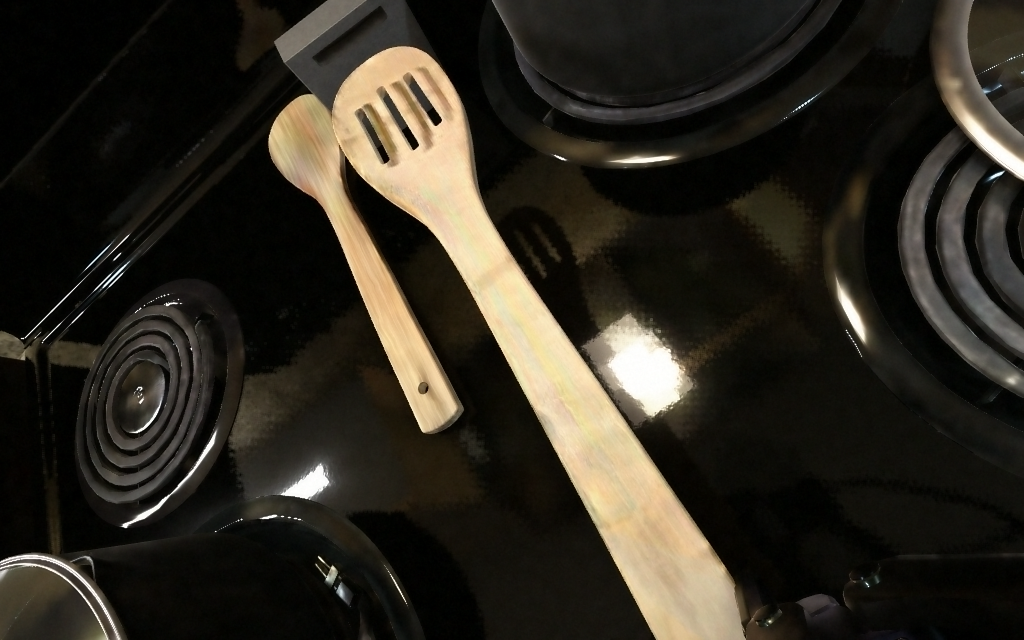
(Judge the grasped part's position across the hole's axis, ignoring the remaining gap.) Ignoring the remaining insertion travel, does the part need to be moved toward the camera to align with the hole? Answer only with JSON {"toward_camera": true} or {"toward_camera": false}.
{"toward_camera": false}
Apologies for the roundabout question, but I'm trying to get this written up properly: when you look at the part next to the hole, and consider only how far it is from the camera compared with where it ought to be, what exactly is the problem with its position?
It's too close to the camera
